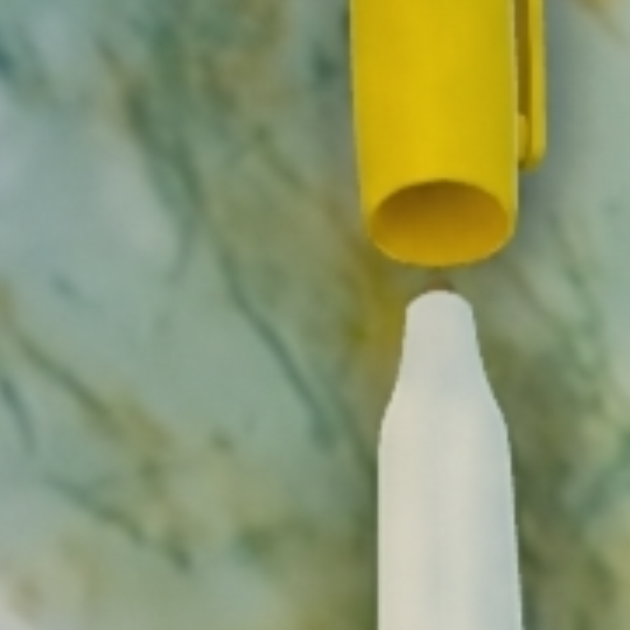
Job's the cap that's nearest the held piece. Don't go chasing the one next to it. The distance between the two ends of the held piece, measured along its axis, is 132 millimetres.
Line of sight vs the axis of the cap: 54°
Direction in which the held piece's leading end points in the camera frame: [-0.04, -0.92, 0.38]

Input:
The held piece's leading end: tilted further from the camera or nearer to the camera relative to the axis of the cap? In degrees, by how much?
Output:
1° further
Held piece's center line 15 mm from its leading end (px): (445, 479)
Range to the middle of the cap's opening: 14.2 cm
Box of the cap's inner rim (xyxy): [372, 182, 507, 264]

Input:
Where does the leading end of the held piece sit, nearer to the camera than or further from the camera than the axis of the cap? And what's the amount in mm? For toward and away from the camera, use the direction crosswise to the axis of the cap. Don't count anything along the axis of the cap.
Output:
6 mm nearer
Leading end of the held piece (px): (438, 277)
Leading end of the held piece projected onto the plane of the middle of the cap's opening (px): (434, 168)
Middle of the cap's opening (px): (440, 224)
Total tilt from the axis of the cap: 1°
